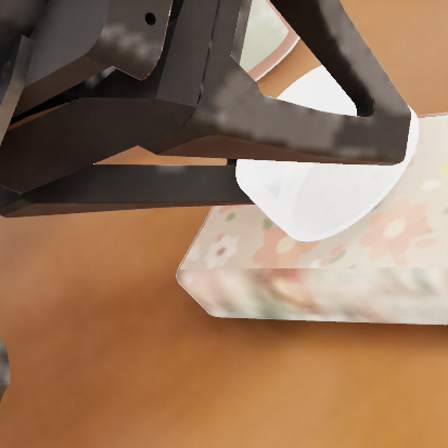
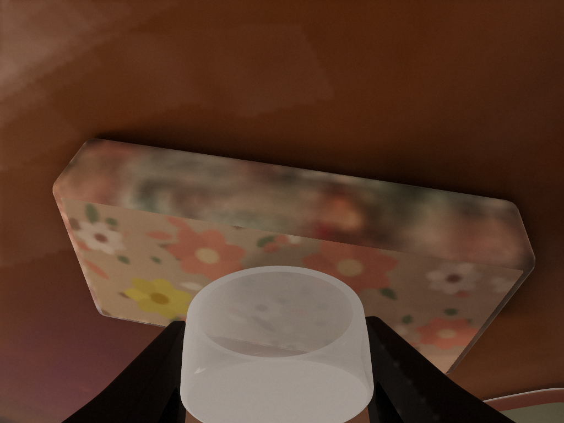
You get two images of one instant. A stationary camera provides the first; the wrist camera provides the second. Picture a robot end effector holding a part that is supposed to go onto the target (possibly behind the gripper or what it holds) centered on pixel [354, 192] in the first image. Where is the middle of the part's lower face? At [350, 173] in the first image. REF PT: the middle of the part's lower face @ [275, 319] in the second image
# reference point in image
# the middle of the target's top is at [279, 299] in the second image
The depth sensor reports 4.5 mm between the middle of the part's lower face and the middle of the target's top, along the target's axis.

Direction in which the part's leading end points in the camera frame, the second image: [-0.03, -0.70, 0.72]
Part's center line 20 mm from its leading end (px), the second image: [277, 399]
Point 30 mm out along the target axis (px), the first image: [290, 115]
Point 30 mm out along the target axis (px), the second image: [260, 420]

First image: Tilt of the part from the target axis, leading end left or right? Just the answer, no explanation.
Right

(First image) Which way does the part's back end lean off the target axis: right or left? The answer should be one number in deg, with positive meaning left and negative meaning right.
7
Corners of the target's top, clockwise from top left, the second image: [51, 193], [536, 266], [450, 378], [101, 321]

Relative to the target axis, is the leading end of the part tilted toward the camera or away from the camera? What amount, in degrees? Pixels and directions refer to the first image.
Toward, 6°

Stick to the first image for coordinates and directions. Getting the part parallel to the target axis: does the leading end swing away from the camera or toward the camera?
Away
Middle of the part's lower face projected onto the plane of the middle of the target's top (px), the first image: [359, 184]
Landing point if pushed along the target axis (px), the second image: [278, 304]
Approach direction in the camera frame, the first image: [0.64, 0.59, 0.49]

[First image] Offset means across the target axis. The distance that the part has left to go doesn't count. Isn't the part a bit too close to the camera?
No

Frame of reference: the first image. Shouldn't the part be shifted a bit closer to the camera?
Yes

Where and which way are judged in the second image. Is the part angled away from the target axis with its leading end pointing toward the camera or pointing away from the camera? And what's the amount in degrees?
Away, 1°
